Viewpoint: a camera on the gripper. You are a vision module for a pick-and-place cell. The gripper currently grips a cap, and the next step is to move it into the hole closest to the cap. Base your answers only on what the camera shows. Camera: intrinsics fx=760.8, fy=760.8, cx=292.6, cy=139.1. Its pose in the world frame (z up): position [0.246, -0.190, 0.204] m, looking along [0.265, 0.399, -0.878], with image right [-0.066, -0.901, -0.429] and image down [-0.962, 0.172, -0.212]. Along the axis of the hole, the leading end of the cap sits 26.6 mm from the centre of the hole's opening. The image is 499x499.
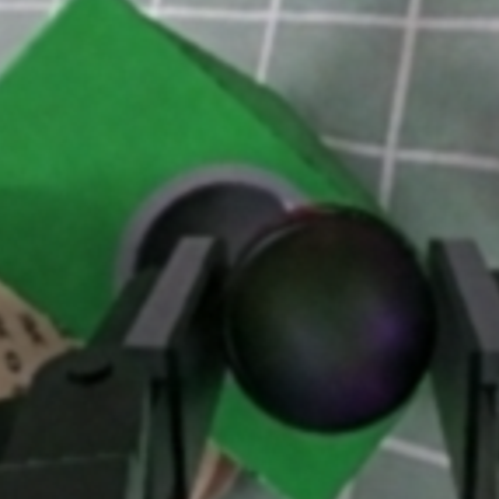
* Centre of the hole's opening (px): x=227, y=273
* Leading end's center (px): x=327, y=306
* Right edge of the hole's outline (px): x=316, y=268
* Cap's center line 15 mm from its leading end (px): x=327, y=317
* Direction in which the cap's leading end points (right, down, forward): [0.04, 0.11, 0.99]
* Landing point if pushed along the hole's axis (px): x=291, y=268
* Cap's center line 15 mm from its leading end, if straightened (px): x=354, y=336
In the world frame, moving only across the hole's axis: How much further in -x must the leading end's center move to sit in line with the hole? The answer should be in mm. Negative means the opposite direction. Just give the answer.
0.4
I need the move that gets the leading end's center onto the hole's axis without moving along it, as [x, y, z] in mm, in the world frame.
[-0.4, 10.1, 7.7]
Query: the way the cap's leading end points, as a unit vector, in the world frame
[0.15, 0.38, -0.91]
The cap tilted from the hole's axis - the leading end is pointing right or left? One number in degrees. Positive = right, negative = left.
15
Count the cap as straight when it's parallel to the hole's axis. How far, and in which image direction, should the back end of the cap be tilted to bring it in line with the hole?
15° to the right
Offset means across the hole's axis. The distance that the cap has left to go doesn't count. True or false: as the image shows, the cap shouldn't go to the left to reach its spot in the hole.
False
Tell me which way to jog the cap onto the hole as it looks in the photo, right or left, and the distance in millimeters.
Left, 12.7 millimeters
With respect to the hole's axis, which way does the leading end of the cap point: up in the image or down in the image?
Down
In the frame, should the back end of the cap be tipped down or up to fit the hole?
down
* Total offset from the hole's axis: 12.7 mm
